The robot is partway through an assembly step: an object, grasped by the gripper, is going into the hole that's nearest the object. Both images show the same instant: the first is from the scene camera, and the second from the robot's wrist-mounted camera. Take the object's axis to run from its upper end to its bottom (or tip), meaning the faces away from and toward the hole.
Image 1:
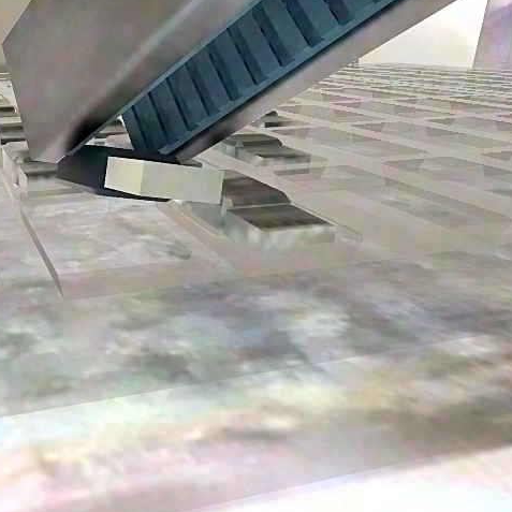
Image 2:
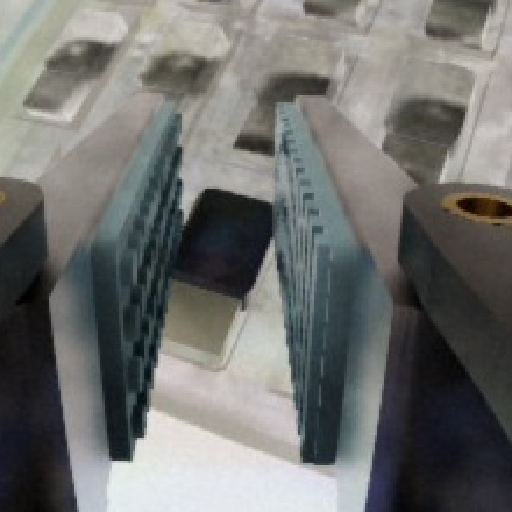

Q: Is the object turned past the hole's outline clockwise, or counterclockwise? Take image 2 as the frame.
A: counterclockwise

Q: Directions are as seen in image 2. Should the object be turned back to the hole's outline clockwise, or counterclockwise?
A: clockwise

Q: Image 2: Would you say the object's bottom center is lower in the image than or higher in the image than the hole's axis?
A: lower

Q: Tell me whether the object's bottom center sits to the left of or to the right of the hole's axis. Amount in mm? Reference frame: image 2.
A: right, 2 mm

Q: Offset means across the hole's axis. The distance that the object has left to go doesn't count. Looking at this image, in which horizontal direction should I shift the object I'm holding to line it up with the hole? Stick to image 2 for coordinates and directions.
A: To the left.

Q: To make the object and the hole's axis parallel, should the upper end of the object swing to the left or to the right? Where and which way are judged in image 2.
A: left

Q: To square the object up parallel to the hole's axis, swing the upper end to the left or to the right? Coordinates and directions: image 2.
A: left

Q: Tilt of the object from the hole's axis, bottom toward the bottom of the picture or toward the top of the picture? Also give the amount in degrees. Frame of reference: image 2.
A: down, 6 degrees

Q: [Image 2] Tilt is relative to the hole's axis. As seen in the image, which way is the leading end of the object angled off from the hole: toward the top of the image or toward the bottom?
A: bottom

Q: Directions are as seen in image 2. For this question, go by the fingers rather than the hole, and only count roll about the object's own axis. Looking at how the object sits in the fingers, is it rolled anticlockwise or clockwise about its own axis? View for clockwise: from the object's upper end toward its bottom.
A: clockwise
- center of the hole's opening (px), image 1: [90, 219]
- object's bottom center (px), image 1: [125, 196]
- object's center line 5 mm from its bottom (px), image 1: [129, 164]
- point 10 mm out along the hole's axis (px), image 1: [90, 160]
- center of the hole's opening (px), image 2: [210, 267]
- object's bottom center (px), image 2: [215, 283]
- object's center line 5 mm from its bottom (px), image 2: [214, 268]
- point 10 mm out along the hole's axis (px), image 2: [192, 242]
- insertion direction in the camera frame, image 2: [0.24, 0.42, 0.88]
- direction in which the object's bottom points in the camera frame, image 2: [-0.01, 0.52, 0.85]
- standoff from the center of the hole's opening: 5 mm
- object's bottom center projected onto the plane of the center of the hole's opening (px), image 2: [222, 295]
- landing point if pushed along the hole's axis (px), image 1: [124, 226]
